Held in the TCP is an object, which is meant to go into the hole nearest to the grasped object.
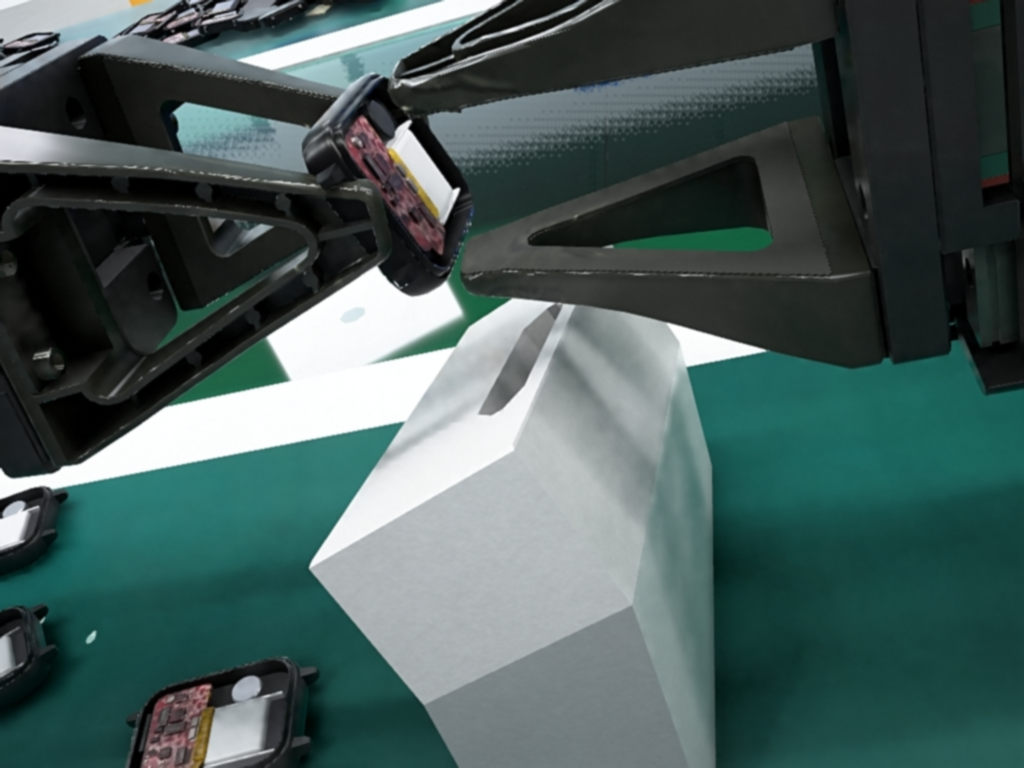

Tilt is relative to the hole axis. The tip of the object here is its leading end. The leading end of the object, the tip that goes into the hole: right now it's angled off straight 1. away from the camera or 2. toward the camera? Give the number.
1

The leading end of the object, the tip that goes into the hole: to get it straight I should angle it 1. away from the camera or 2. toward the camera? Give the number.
2

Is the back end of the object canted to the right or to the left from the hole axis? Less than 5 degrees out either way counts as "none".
none

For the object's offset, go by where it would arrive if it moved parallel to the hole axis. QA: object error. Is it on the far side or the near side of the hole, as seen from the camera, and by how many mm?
Far side, 2.6 mm

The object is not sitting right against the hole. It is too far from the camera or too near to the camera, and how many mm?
Too far from the camera, by 2.6 mm.

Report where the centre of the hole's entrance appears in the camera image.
(523, 355)

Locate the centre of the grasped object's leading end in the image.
(449, 255)

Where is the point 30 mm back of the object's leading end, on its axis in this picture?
(360, 134)

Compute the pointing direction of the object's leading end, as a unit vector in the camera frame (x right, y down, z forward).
[0.56, 0.74, 0.37]

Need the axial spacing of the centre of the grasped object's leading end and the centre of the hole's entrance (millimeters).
25.4 mm

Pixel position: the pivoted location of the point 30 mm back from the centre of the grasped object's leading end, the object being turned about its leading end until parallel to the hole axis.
(359, 134)

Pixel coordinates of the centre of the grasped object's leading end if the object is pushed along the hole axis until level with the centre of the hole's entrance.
(521, 353)

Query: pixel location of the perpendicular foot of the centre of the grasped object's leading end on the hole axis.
(450, 256)

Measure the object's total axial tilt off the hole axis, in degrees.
9 degrees

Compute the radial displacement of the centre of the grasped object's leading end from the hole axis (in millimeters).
2.6 mm
